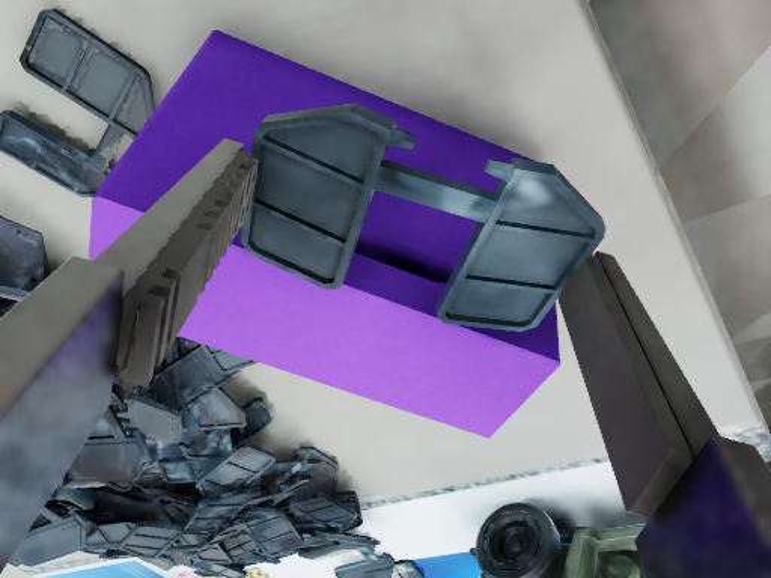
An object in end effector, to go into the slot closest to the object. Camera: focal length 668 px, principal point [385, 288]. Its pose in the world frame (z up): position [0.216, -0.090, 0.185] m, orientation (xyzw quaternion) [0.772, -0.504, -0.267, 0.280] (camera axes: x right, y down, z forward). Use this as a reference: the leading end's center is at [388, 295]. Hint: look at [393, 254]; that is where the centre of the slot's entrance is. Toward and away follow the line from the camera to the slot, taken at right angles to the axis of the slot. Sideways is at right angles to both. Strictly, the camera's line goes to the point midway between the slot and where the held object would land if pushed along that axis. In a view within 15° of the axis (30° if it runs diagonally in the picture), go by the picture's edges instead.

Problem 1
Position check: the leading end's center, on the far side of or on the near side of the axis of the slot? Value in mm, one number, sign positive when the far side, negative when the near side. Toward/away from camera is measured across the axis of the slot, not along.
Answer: -21.1
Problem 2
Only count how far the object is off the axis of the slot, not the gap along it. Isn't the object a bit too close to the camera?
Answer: Yes
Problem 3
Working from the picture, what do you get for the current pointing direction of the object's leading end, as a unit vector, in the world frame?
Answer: [-0.99, -0.10, -0.08]
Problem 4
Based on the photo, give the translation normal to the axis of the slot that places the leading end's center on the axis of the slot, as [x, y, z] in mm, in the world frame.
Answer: [0.0, -1.3, -21.3]
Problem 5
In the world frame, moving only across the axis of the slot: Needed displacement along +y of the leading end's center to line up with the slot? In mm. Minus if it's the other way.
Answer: -1.3
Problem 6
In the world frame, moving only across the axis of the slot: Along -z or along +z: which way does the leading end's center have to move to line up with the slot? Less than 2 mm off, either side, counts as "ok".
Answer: -z
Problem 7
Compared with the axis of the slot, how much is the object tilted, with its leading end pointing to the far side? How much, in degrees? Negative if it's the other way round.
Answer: 5.9
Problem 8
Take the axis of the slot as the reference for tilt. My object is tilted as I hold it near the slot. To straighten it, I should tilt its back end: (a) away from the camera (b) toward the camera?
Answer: a
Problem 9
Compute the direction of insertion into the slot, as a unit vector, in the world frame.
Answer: [-1.00, 0.00, 0.00]
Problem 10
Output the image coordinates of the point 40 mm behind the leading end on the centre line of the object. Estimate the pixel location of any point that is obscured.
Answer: [448, 152]
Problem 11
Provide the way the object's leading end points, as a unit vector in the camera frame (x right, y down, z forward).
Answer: [-0.25, 0.60, 0.76]
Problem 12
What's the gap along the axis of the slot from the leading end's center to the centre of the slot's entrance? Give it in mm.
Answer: 7.5 mm
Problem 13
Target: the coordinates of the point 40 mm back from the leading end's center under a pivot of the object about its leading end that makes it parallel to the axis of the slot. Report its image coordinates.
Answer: [471, 148]
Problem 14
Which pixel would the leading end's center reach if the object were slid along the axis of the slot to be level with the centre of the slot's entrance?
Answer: [375, 317]
